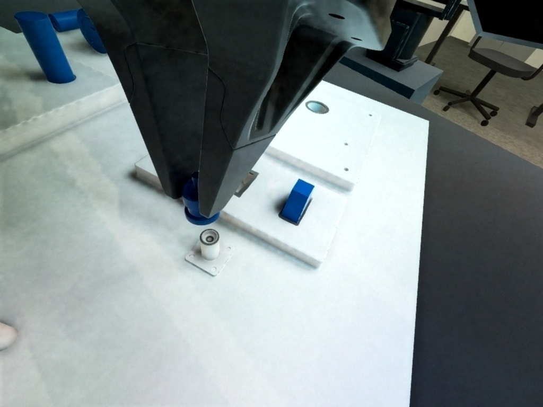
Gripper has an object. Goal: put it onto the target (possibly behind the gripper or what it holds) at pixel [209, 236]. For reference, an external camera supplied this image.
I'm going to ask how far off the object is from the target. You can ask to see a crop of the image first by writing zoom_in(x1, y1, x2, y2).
zoom_in(150, 150, 260, 260)
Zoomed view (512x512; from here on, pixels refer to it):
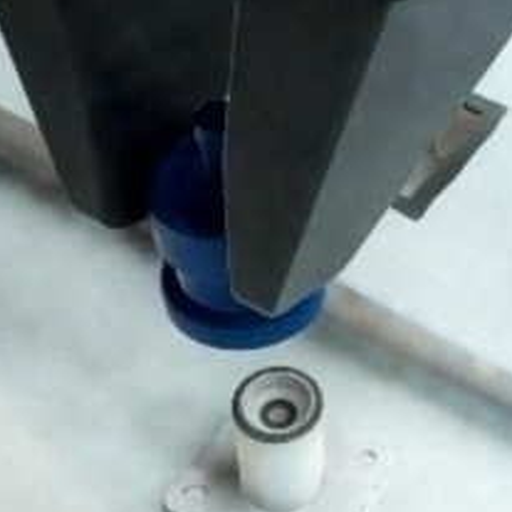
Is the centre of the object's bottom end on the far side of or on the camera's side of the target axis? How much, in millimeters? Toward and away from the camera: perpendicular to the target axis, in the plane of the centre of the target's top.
7.3 mm to the far side
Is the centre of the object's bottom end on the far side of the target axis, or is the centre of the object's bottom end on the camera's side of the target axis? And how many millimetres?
7.3 mm to the far side
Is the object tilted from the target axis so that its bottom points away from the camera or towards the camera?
towards
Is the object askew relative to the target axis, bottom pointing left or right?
right
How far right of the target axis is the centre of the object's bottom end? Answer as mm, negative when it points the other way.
-2.1
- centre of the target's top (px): (277, 401)
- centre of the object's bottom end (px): (247, 291)
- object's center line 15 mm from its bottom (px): (227, 175)
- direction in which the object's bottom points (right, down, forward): [-0.10, 0.67, 0.74]
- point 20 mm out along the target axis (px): (271, 271)
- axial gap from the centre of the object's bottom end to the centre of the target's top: 8.0 mm
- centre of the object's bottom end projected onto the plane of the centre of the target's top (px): (251, 340)
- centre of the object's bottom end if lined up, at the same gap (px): (275, 354)
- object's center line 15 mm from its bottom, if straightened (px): (238, 182)
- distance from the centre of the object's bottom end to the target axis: 7.5 mm
